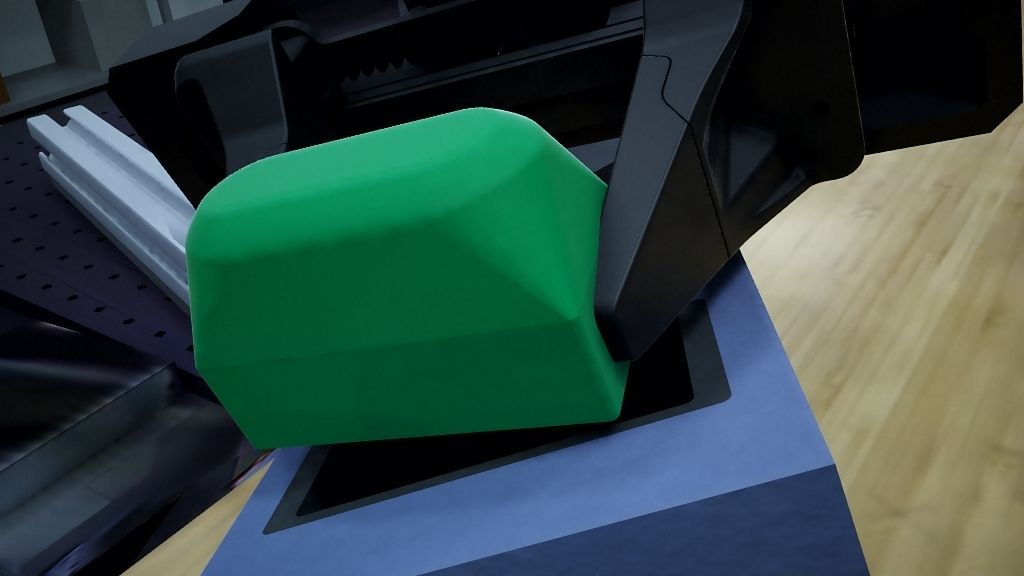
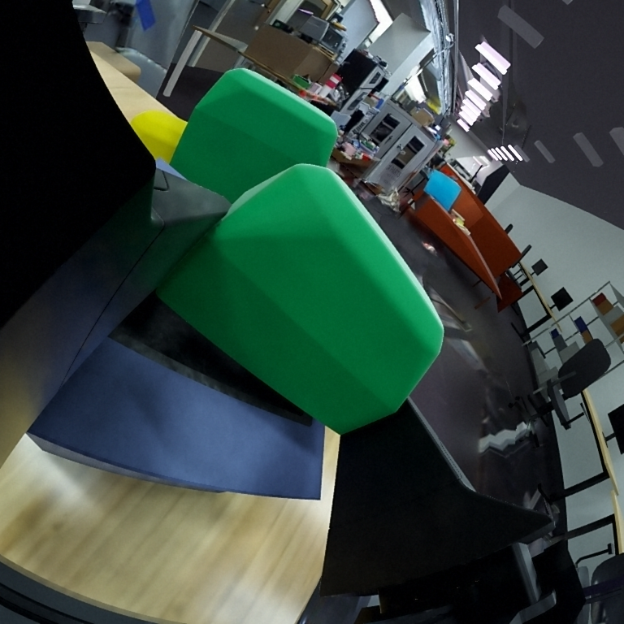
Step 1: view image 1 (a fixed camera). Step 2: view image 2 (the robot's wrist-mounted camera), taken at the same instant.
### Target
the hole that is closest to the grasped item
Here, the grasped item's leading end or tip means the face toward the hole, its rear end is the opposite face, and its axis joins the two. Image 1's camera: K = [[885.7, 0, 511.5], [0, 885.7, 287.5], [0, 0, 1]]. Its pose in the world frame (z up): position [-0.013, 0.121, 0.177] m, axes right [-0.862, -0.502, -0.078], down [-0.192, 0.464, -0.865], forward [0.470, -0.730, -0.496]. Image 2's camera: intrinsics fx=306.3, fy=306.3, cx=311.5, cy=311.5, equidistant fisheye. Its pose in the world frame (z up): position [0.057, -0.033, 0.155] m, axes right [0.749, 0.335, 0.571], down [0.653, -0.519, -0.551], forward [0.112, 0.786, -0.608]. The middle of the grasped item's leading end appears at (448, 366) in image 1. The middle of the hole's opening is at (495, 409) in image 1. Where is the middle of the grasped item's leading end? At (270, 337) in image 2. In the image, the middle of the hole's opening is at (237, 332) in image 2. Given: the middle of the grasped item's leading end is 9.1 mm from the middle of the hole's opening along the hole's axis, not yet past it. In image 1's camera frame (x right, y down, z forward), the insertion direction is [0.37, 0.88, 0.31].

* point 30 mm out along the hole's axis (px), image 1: (423, 248)
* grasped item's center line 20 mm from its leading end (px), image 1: (398, 272)
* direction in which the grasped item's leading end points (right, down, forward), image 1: [0.35, 0.78, 0.52]
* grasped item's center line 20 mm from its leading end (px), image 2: (327, 300)
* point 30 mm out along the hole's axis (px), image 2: (321, 298)
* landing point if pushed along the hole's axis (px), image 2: (248, 345)
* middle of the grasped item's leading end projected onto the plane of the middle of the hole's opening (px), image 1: (469, 412)
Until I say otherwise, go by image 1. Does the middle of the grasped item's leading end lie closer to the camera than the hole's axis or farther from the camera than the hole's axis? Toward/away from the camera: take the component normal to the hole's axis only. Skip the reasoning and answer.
farther
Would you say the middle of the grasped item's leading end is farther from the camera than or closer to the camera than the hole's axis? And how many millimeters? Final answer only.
3.3 mm farther
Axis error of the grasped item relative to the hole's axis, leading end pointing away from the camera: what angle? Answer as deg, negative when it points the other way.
14
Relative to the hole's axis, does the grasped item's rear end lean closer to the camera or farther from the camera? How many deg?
14° closer
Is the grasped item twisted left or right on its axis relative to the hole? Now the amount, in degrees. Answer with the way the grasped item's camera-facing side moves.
14° left
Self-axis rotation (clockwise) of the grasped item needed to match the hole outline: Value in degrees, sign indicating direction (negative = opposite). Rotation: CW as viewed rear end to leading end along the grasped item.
-14
